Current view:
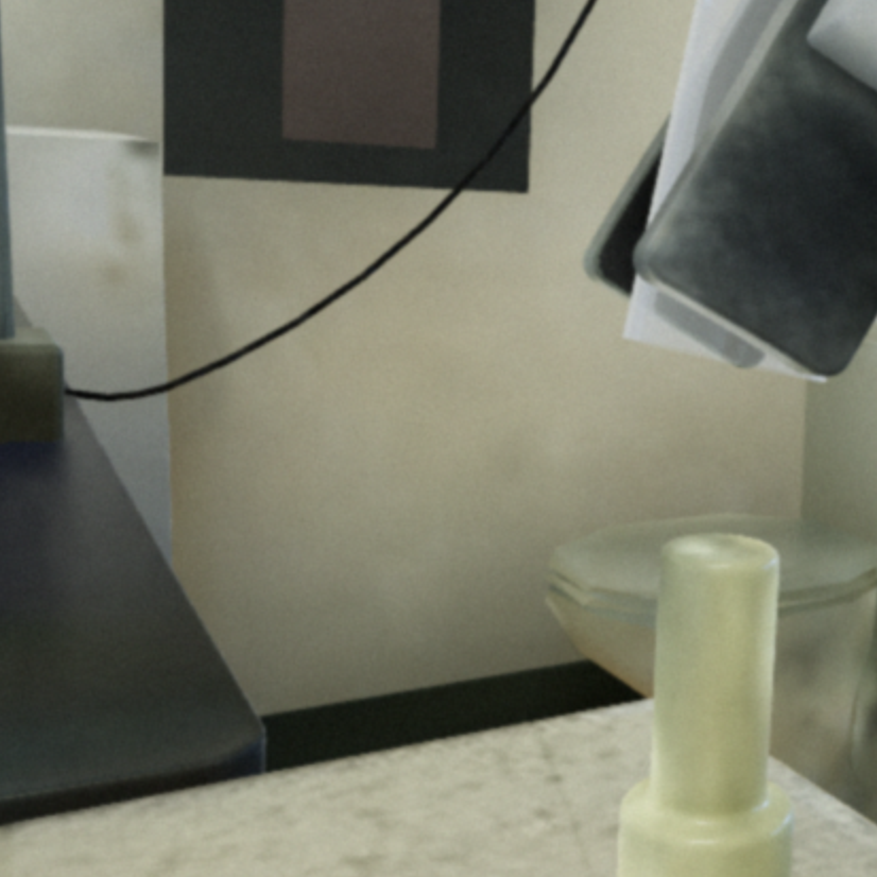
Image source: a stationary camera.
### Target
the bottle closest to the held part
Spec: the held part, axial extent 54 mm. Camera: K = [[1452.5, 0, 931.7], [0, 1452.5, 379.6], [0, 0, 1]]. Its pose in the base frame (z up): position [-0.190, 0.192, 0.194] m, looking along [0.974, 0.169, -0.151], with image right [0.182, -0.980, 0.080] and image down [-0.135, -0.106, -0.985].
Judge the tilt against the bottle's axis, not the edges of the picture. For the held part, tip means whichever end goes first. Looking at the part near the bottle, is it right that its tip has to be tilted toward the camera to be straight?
No
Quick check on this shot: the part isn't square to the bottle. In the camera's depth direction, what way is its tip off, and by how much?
Toward the camera, 7.1°
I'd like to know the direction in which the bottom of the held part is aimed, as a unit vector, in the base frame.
[-0.17, 0.11, -0.98]
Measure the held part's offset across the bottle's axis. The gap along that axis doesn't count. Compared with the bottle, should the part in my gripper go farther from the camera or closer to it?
It should go closer to the camera.
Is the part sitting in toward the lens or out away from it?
out
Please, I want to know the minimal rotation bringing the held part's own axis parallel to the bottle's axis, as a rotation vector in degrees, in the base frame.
[-6, -10, 0]
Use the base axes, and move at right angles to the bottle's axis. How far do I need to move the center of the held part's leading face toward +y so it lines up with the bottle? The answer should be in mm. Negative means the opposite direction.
-2.1
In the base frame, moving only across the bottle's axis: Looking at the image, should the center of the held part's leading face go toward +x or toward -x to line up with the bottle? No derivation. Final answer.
-x
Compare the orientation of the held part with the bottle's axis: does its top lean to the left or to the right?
Right
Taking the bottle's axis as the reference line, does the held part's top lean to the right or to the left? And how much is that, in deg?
9.1° right
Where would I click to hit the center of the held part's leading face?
(724, 359)
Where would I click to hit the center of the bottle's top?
(720, 546)
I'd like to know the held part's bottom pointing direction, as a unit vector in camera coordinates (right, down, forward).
[-0.22, 0.98, 0.01]
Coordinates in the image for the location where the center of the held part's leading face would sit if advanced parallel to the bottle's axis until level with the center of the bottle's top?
(714, 533)
